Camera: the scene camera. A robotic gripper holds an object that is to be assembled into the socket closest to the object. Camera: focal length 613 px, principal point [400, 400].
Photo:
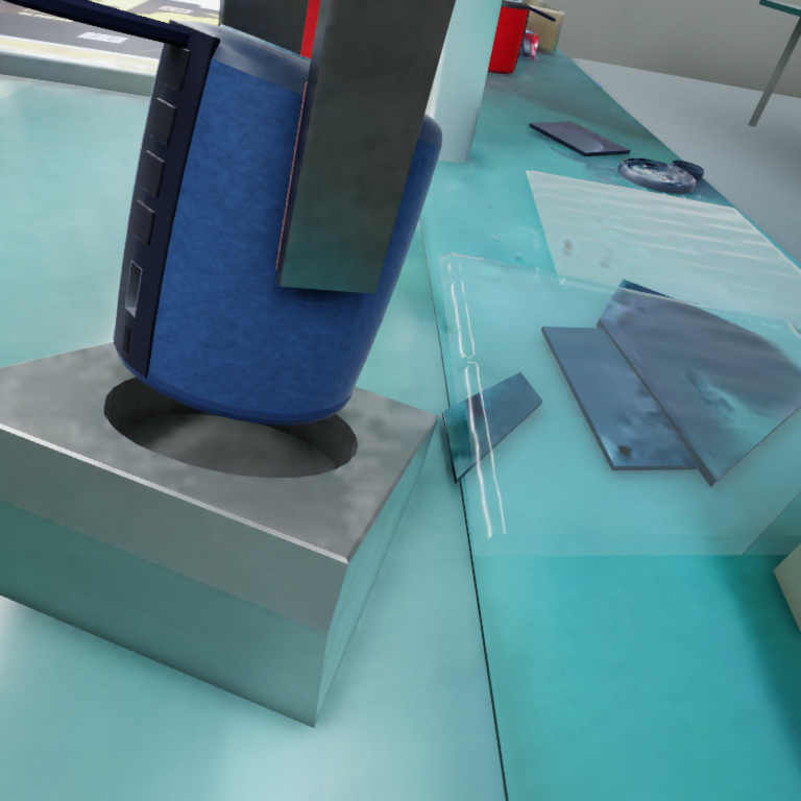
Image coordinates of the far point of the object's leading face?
[249, 321]

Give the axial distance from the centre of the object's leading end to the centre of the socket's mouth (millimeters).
14 mm

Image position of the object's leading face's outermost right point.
[349, 391]

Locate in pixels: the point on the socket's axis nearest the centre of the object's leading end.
[247, 375]

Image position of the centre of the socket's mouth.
[238, 417]

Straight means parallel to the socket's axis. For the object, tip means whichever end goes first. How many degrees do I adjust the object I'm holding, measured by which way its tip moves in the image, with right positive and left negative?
3°

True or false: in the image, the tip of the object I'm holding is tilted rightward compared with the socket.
False

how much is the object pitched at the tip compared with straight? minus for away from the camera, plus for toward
-8°

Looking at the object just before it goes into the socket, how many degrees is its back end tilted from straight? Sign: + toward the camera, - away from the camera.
+8°

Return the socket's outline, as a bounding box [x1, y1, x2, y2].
[104, 371, 357, 477]

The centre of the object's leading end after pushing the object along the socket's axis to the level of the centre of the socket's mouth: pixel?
[230, 402]

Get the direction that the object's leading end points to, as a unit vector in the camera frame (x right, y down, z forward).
[-0.34, 0.85, 0.40]

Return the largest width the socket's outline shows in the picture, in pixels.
257 px

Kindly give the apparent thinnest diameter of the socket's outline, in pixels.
97 px

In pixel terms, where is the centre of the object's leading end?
[239, 363]

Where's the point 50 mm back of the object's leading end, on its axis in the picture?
[280, 210]

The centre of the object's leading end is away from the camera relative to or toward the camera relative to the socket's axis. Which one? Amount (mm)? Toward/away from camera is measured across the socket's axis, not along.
away, 11 mm
